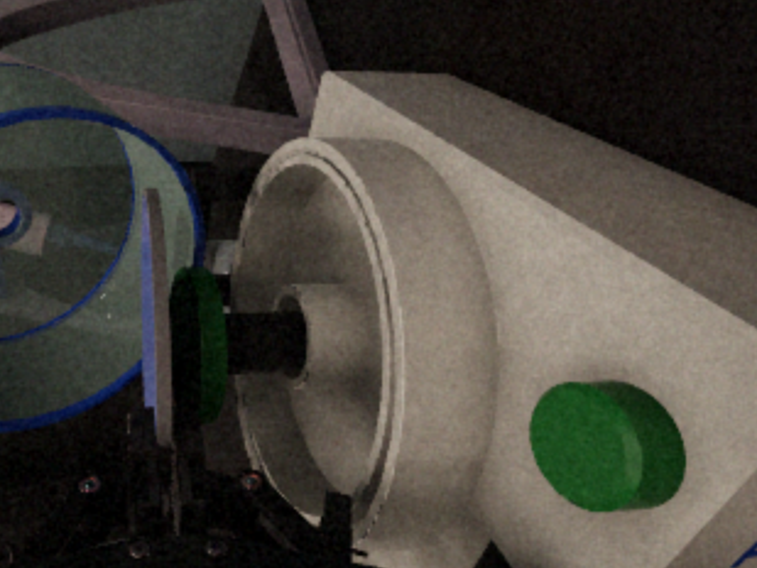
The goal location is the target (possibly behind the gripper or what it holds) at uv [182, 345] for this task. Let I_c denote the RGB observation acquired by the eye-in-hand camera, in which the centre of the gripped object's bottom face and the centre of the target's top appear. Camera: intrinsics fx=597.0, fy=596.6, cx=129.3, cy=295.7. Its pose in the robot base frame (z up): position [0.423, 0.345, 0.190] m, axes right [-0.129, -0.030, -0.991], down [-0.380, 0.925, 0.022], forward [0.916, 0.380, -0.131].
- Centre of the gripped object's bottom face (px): (158, 347)
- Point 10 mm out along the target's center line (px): (153, 346)
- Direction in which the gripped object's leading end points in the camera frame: [1.00, -0.03, 0.01]
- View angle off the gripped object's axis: 87°
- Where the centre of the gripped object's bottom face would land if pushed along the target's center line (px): (180, 346)

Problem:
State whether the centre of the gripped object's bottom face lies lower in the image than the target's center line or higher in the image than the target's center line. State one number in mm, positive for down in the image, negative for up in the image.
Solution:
0

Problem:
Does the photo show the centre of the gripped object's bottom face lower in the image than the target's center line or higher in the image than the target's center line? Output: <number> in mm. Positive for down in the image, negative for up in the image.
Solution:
0

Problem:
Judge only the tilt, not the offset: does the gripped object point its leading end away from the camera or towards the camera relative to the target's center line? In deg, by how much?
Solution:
Towards, 7°

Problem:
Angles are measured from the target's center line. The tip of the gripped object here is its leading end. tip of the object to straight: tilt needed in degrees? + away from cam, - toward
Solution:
+7°

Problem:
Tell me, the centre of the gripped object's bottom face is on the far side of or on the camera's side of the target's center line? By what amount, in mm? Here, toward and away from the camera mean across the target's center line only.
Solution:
Unclear from this view: probably between 5 mm to the camera's side and 12 mm to the far side. A closer look or another angle would help.

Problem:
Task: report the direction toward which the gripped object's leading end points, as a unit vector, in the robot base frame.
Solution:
[-0.11, -0.05, -0.99]

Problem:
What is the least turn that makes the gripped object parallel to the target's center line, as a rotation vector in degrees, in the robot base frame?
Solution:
[3, -6, 0]

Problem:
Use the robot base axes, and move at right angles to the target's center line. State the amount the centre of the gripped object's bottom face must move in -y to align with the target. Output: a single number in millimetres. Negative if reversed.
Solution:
+2

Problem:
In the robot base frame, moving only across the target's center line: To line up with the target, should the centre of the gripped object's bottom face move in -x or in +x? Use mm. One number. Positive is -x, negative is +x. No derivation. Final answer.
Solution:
+3

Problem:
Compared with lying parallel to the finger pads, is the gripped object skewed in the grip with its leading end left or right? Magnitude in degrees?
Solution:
Can't tell exactly from this view: probably between 47° right and 97° right. I'd look again from closer, or from another side.

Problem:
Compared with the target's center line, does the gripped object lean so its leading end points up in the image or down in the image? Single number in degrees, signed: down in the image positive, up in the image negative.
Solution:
0
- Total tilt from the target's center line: 7°
